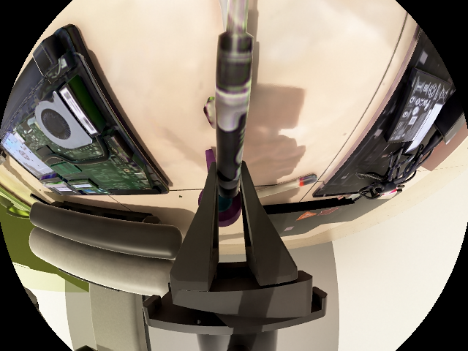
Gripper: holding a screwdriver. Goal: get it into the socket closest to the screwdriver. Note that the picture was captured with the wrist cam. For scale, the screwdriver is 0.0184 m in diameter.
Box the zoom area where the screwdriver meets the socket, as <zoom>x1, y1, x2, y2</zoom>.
<zoom>160, 110, 270, 220</zoom>
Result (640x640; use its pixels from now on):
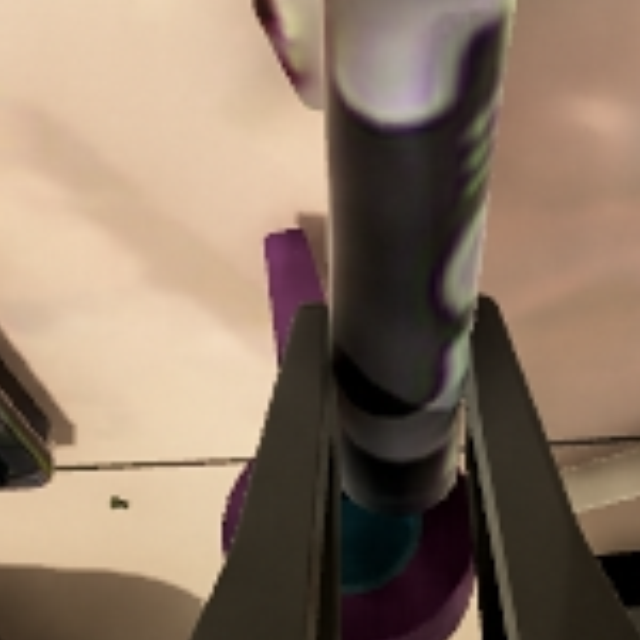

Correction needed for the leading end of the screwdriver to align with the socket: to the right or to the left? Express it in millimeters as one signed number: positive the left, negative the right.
9.0

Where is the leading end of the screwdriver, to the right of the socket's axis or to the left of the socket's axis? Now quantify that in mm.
9.0 mm right

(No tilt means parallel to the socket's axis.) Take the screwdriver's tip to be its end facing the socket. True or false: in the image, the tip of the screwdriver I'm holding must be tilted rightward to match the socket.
True

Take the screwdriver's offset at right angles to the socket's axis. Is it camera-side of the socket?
No.

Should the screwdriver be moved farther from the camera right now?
No
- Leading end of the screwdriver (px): (396, 463)
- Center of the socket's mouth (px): (347, 524)
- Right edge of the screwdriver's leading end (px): (456, 453)
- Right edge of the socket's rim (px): (412, 511)
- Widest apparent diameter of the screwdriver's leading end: 123 px
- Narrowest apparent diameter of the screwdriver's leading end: 108 px
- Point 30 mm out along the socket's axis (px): (322, 432)
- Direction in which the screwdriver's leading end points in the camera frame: [-0.05, 0.51, 0.86]
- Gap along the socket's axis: 3.1 mm
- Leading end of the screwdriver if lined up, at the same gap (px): (345, 516)
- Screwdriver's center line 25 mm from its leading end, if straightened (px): (385, 379)
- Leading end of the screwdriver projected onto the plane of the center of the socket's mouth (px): (397, 472)
